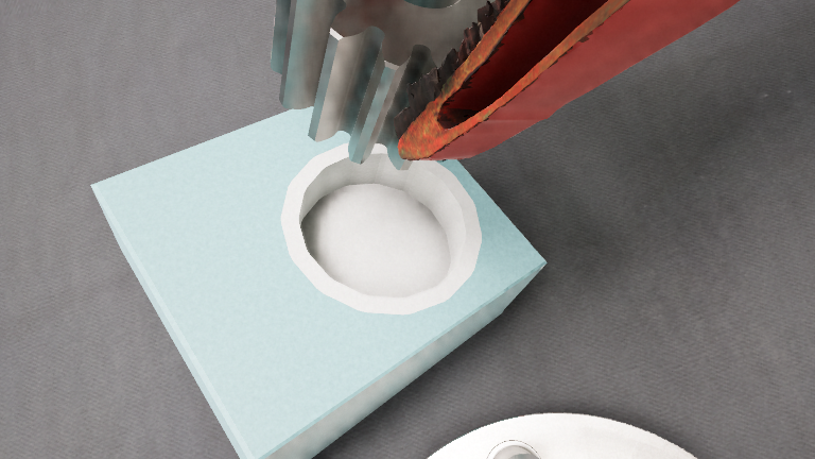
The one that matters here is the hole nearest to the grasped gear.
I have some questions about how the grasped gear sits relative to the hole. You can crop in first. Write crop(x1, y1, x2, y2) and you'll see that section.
crop(100, 0, 520, 420)
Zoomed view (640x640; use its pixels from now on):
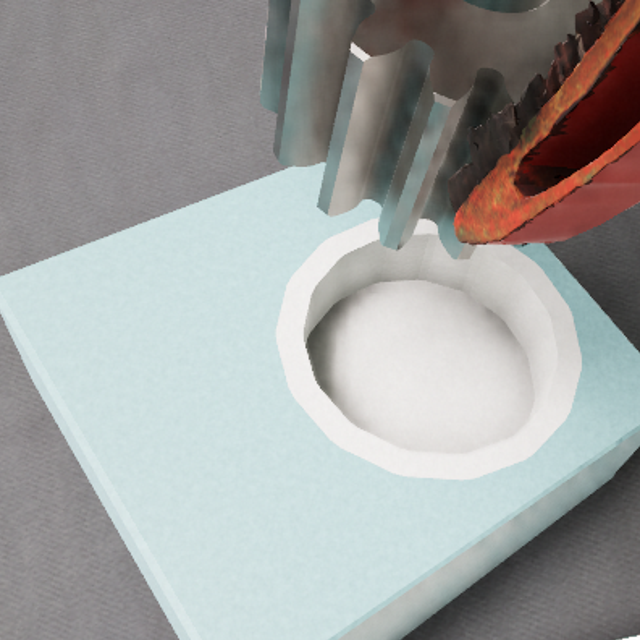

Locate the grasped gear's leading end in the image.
(429, 119)

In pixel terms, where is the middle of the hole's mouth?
(434, 335)

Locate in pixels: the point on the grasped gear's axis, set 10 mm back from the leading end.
(449, 63)

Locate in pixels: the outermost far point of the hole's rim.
(459, 239)

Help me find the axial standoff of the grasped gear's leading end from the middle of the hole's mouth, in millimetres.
47.0

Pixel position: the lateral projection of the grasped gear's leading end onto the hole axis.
(498, 145)

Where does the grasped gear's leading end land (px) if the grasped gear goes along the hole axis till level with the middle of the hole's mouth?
(383, 317)

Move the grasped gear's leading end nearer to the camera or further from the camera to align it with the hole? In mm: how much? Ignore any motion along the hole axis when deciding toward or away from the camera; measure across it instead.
0.8 mm nearer

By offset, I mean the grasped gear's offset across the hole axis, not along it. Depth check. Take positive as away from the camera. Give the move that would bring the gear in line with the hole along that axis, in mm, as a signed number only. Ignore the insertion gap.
-0.8

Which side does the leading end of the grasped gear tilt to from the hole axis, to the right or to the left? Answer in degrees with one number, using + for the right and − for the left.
-5.0

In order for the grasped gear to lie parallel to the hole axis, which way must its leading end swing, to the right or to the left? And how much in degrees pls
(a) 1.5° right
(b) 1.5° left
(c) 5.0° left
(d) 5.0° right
d

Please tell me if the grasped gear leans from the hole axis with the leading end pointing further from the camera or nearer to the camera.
further

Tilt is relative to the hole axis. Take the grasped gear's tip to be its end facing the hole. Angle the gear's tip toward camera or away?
toward

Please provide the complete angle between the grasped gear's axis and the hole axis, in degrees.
6.1
